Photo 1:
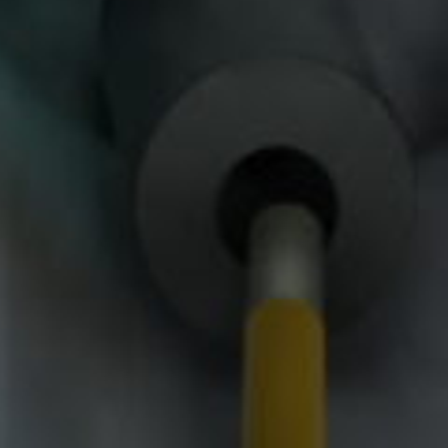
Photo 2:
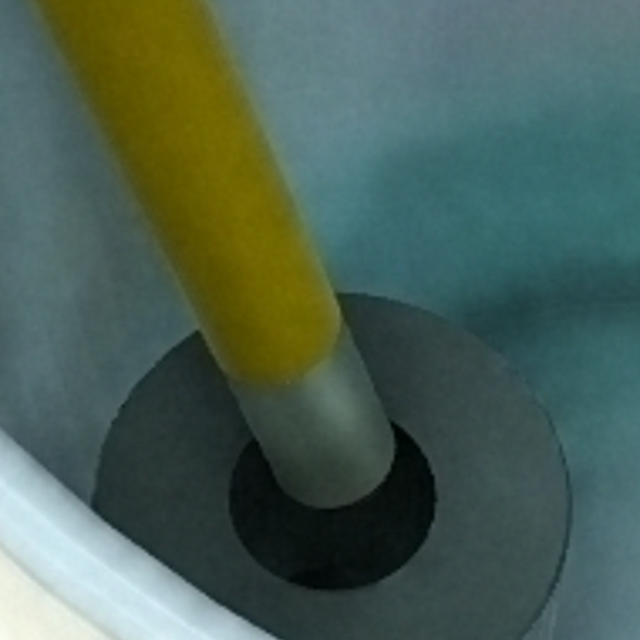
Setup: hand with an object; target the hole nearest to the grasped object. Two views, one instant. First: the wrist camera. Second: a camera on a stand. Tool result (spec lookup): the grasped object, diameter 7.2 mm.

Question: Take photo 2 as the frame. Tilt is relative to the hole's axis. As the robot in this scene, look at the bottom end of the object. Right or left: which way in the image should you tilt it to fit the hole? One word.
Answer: left
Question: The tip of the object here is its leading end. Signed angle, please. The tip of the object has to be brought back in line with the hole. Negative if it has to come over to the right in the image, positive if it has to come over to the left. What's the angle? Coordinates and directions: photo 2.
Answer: 14°
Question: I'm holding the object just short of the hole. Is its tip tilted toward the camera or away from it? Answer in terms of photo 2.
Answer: Toward the camera.
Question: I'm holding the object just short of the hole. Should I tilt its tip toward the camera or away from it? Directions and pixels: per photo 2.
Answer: Away from the camera.
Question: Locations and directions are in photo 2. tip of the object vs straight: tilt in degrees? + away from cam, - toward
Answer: -5°
